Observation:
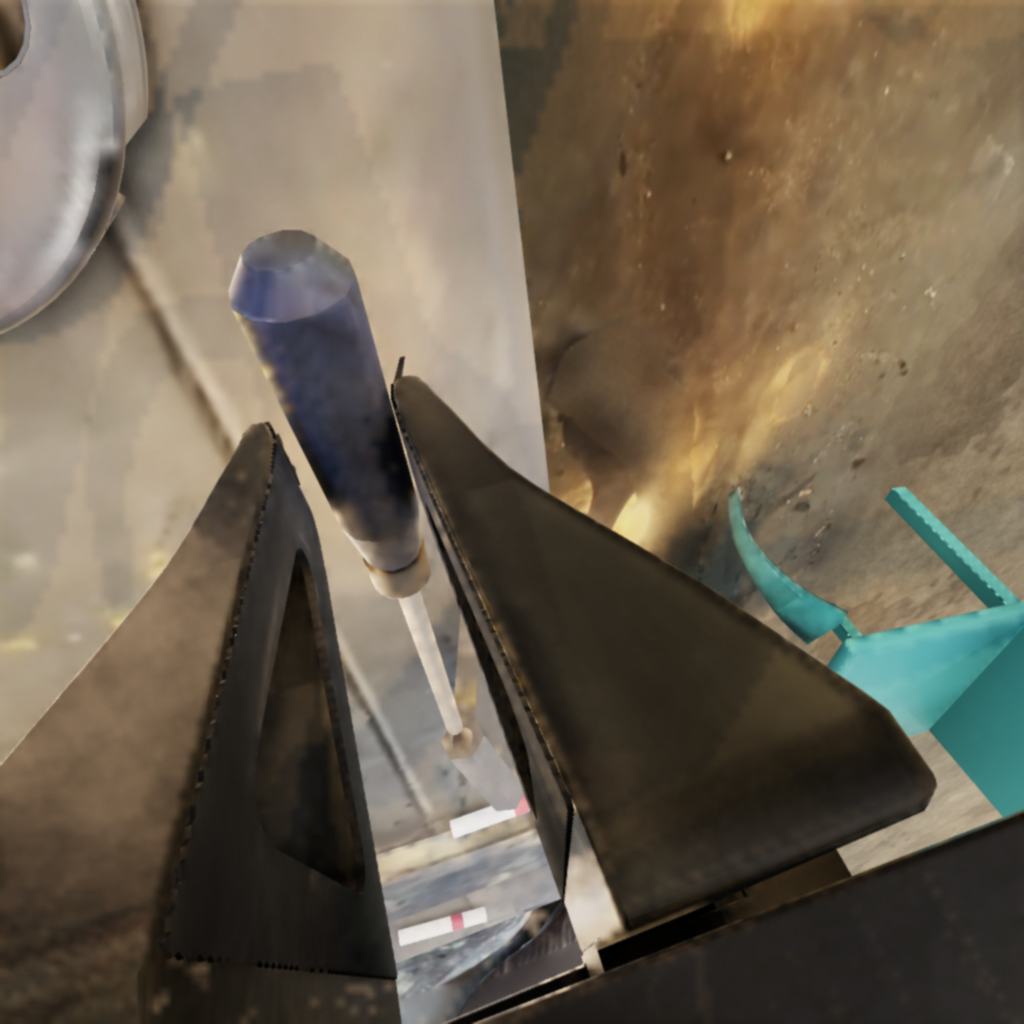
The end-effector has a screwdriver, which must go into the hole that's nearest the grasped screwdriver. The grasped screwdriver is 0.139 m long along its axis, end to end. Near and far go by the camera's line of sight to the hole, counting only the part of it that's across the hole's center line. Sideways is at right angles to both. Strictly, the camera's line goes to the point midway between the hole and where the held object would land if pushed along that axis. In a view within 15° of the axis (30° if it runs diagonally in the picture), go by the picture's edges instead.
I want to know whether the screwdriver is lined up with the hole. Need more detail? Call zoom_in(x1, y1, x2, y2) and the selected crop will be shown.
zoom_in(390, 640, 530, 780)
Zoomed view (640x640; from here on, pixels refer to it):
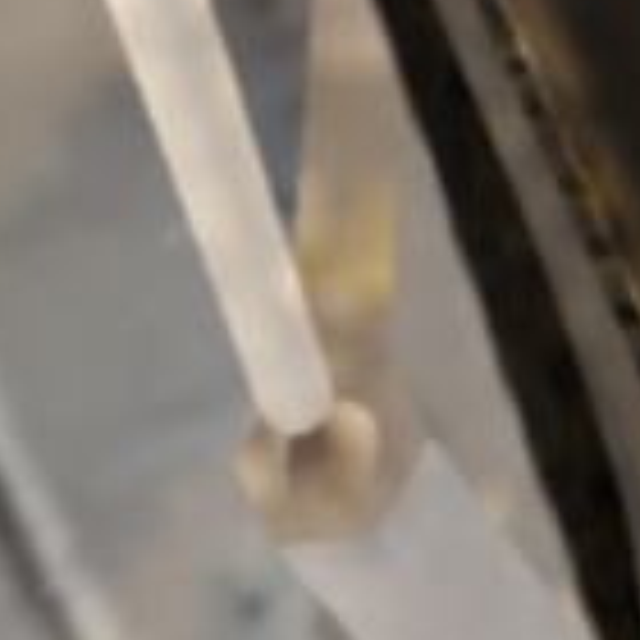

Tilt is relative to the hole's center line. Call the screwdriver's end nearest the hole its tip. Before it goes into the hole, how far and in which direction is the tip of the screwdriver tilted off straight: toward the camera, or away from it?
12° away from the camera

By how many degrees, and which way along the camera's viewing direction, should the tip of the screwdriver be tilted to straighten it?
12° toward the camera

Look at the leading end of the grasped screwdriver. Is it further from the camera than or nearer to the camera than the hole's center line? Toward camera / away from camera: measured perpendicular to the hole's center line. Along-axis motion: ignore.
Nearer

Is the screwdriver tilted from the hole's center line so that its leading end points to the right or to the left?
Left

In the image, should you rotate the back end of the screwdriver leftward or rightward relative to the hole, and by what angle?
Leftward, 7°

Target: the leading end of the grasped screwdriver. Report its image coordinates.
[297, 400]

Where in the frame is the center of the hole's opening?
[331, 451]

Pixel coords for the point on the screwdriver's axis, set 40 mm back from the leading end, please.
[190, 109]

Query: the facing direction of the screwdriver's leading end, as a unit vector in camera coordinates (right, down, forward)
[0.06, 0.62, 0.78]

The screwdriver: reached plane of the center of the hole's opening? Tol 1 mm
No

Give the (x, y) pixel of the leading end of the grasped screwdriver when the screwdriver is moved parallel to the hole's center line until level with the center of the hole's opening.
[359, 476]

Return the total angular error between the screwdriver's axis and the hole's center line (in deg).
14 degrees
